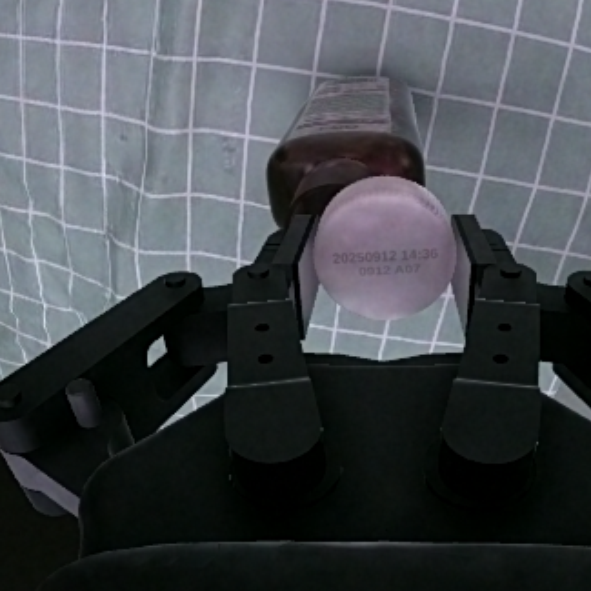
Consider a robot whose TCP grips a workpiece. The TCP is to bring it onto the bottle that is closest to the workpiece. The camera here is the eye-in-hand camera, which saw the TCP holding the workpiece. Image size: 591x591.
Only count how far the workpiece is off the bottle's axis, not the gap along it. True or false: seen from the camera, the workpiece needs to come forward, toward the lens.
False
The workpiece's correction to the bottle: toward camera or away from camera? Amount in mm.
Away from camera, 3.2 mm.
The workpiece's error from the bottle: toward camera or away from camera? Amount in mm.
Toward camera, 3.2 mm.
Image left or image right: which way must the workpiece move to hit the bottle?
Image left
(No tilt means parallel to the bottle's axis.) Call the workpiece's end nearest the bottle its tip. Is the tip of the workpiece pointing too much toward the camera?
No
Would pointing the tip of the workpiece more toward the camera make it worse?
No
